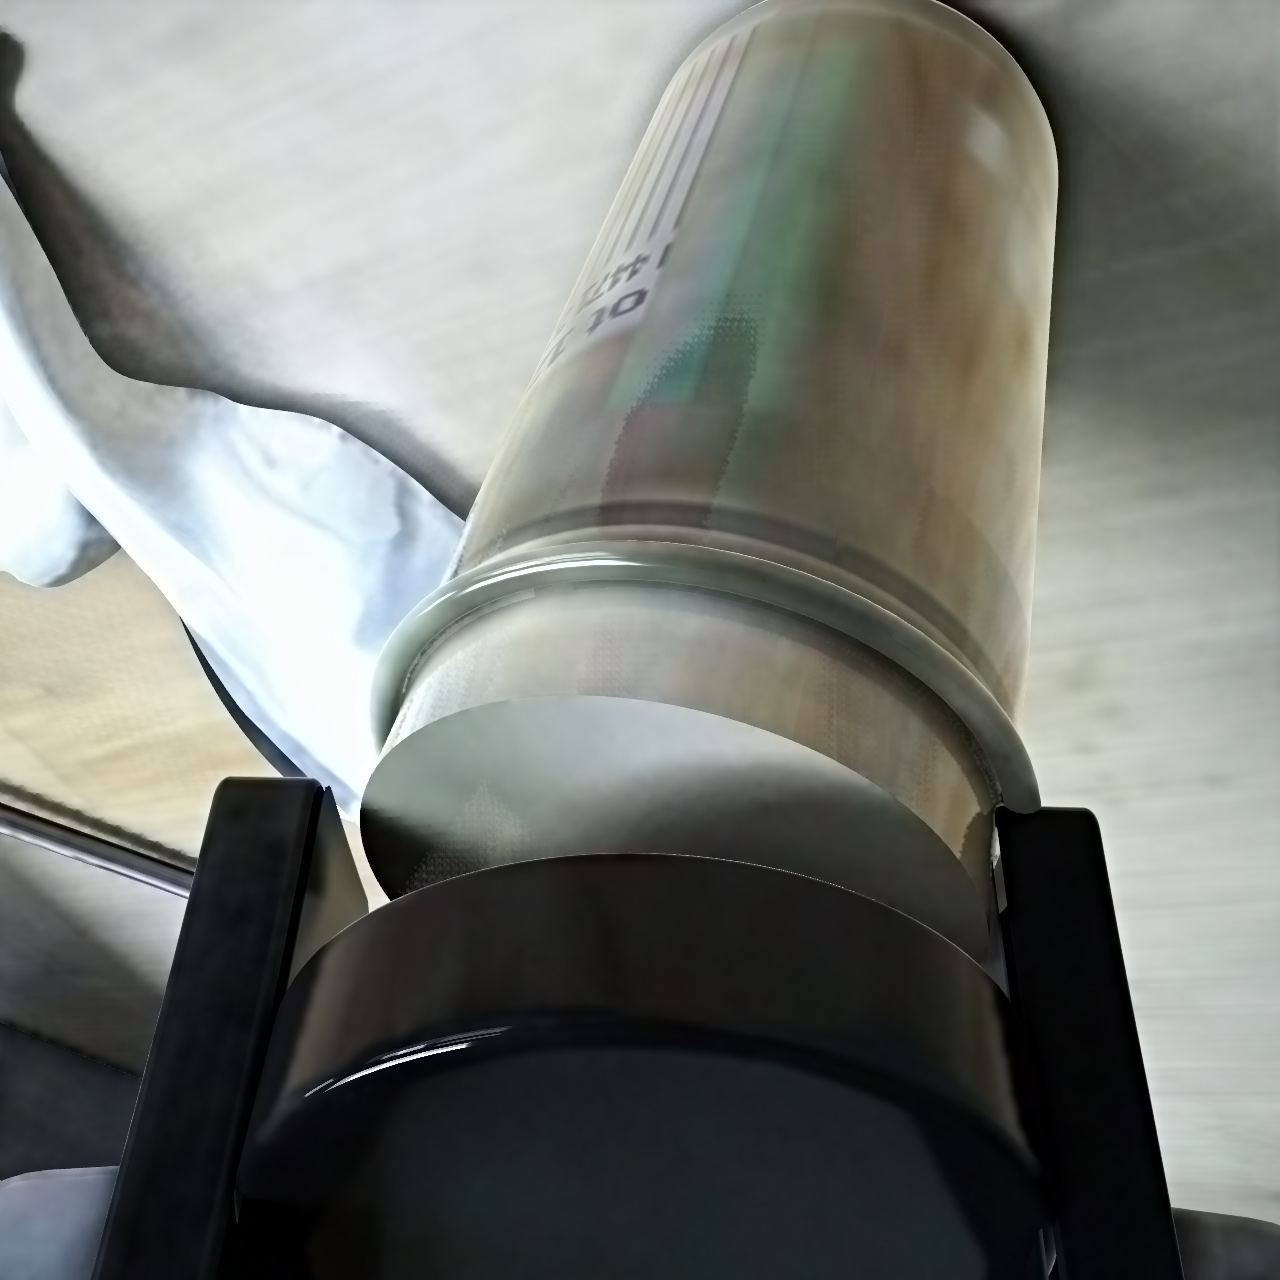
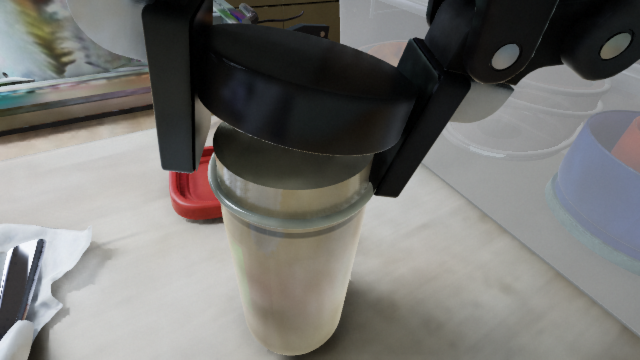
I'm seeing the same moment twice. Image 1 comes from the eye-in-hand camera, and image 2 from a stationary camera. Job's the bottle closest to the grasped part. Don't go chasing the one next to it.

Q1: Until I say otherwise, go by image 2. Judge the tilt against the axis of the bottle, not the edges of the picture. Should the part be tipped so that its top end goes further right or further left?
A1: left

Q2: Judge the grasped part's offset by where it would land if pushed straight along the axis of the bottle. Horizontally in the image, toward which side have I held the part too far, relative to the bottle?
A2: The right.

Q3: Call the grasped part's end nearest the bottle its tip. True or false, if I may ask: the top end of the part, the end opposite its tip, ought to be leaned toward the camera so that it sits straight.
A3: True

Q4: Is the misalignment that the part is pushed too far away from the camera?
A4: No
